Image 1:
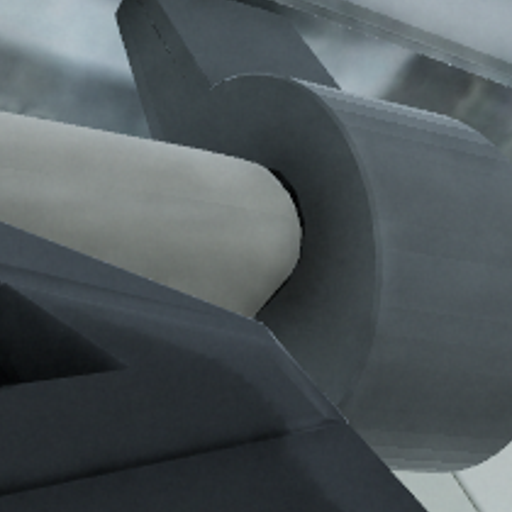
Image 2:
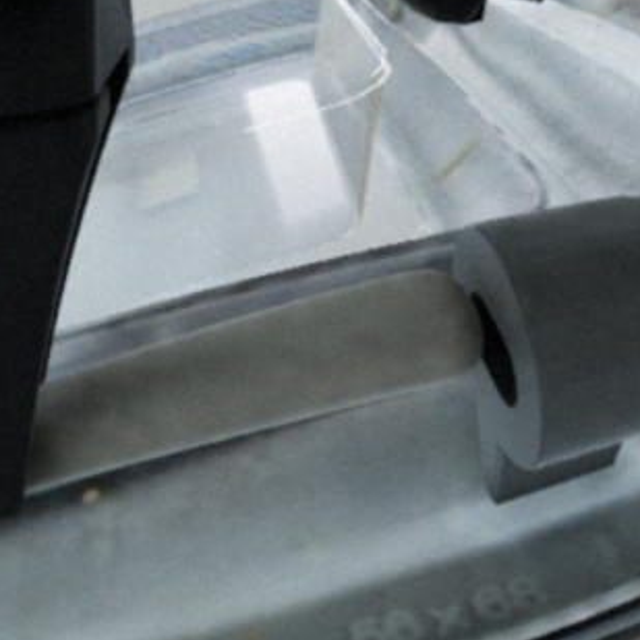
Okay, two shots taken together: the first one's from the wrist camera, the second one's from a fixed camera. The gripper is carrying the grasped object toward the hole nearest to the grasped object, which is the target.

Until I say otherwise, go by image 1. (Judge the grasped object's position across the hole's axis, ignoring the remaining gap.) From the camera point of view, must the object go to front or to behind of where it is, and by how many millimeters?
To behind, 7.3 mm
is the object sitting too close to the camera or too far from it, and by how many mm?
too close to the camera, 7.3 mm
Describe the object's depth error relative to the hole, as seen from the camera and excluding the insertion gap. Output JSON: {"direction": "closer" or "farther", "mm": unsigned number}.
{"direction": "closer", "mm": 7.3}
